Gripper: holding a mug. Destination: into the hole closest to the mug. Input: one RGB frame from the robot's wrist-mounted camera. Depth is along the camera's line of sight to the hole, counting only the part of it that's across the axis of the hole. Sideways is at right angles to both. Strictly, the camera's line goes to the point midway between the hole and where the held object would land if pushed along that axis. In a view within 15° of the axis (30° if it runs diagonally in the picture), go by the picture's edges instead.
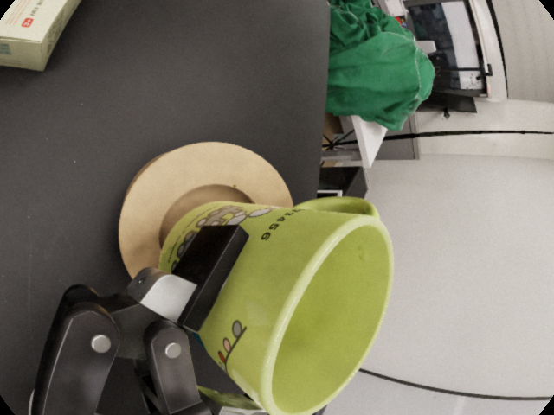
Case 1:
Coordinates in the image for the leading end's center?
(220, 265)
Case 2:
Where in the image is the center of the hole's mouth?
(214, 239)
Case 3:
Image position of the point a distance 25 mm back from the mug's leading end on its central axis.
(241, 277)
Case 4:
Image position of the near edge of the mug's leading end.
(187, 212)
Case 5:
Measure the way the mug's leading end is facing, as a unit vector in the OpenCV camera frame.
[-0.68, -0.08, 0.73]
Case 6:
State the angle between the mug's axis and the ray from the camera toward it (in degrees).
34
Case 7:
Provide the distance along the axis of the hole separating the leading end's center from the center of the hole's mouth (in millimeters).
31.8
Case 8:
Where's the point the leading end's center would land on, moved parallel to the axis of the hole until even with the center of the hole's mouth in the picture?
(209, 246)
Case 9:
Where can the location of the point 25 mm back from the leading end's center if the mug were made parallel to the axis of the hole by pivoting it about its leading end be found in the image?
(232, 284)
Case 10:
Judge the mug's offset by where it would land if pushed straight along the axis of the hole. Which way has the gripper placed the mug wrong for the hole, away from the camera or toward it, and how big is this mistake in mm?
Away from the camera, 3.0 mm.
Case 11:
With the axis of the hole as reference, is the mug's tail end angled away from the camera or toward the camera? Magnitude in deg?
0 deg
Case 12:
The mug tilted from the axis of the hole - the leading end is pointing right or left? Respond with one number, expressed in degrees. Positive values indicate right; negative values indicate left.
-16
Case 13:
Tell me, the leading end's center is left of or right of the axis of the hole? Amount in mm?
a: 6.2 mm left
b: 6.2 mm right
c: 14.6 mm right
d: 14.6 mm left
a
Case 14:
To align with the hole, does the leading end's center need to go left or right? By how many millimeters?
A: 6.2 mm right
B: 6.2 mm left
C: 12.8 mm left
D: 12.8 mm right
A
